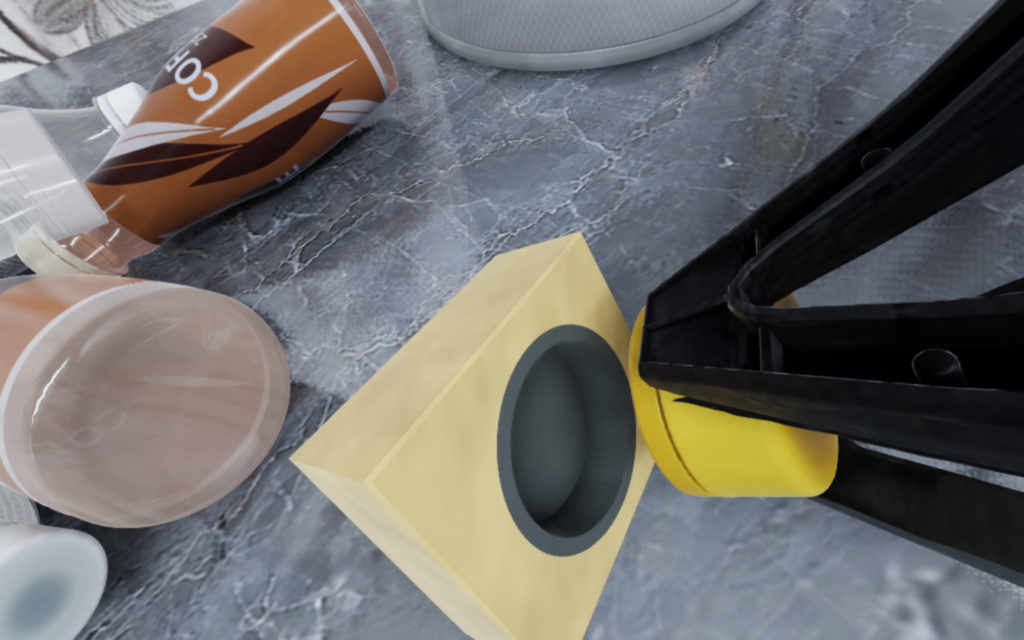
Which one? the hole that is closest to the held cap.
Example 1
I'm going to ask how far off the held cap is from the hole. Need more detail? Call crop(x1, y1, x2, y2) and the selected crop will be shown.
crop(300, 40, 840, 580)
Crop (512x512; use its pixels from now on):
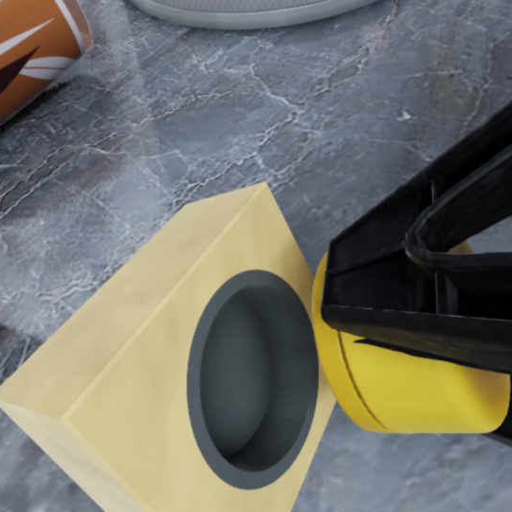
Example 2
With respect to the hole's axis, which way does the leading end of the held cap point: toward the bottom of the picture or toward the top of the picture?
Down
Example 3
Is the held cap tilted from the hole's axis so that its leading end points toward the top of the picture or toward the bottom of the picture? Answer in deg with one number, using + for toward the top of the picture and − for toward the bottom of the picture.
-8
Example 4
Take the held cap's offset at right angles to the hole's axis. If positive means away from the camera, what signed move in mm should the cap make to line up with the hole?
-3 mm
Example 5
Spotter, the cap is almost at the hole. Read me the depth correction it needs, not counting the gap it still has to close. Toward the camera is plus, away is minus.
+3 mm
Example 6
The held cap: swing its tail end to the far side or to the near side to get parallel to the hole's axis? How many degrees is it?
1 deg to the far side
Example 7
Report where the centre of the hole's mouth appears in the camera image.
[263, 374]
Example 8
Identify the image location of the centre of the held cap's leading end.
[363, 333]
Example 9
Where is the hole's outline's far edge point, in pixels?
[311, 374]
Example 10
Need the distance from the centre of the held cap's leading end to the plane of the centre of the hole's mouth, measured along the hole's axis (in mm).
18
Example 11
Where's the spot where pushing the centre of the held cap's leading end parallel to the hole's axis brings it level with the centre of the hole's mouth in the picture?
[275, 332]
